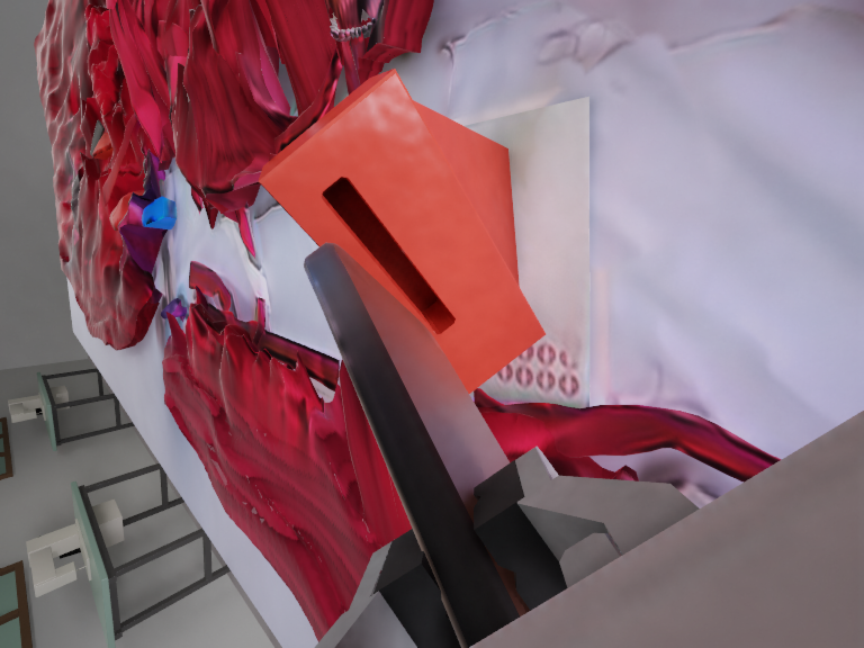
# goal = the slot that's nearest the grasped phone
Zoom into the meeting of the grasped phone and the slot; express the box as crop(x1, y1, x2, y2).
crop(140, 140, 560, 560)
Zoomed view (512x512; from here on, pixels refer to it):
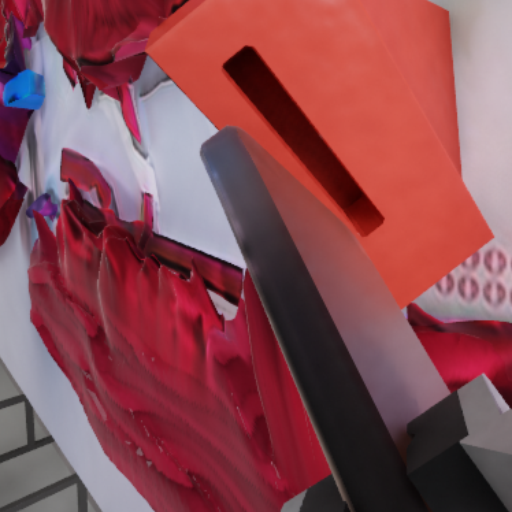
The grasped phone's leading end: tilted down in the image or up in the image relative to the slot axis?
up
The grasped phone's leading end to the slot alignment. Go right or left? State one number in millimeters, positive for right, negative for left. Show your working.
Leading end at (289, 192), slot at (314, 155)
Gap along the axis ≈ 18.3 mm
Pushed straight in, it lands at (277, 169)
Its miss has a component of 38.2 px left
Scale that way ≈ 2.96 px/mm
Offset = 38.2 / 2.96 = 12.9 mm
So: +12.9
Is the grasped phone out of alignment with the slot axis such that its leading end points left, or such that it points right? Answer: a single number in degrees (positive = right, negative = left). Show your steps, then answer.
Leading end at (289, 192)
50 mm back along its center line: (368, 334)
If it were straight, that would be at (339, 290)
The difference has a component of 36.0 px right
At about 4.3 px/mm, that's 36.0 / 4.3 = 8.4 mm
Its rear end leans asin(8.4 / 50) = 10° that way, so its leading end points left
So: -10
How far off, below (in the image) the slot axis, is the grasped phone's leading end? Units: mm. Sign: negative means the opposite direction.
+3.3
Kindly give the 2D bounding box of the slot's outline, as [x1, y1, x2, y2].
[217, 41, 386, 239]
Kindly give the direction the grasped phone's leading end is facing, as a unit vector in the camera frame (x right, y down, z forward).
[-0.46, -0.73, 0.51]
